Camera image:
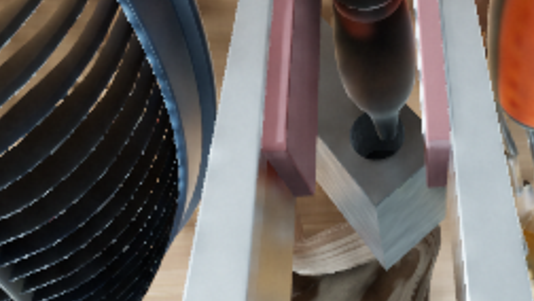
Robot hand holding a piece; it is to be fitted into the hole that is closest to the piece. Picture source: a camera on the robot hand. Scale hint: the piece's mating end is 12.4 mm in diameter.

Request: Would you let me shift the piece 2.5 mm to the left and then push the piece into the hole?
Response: No. Tilt the piece's rear end 3° away from the viewer, pivoting on its leading end. Then make that move, and push it straight in.
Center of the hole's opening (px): x=377, y=134
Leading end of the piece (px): x=387, y=134
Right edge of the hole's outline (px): x=405, y=130
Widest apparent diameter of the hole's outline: 56 px
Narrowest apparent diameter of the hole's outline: 50 px
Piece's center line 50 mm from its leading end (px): x=371, y=17
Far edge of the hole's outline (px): x=374, y=109
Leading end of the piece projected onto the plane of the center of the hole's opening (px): x=387, y=134
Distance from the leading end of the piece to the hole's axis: 2.6 mm
